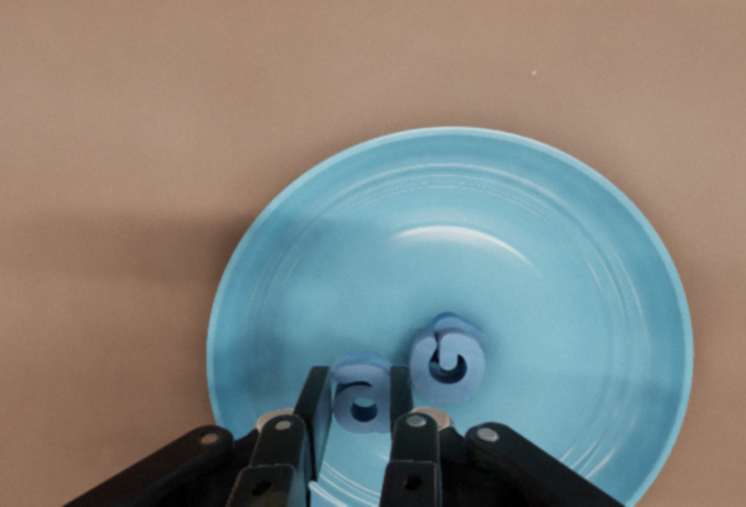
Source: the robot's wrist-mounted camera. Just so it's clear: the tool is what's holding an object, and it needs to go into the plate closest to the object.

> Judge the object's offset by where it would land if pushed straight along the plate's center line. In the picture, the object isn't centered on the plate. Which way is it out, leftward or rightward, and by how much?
Leftward, 32.0 mm
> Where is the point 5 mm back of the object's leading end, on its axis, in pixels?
(364, 395)
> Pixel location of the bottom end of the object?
(364, 386)
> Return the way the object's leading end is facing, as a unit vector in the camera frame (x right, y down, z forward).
[0.02, -0.40, 0.92]
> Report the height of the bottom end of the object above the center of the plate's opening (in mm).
10.0 mm
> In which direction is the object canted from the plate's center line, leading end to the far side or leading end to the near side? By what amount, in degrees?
Near side, 15 degrees
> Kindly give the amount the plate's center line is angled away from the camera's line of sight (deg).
25 degrees
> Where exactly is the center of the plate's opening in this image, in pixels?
(443, 374)
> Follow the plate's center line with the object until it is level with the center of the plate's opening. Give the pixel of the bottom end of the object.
(366, 375)
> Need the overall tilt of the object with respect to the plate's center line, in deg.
15 degrees
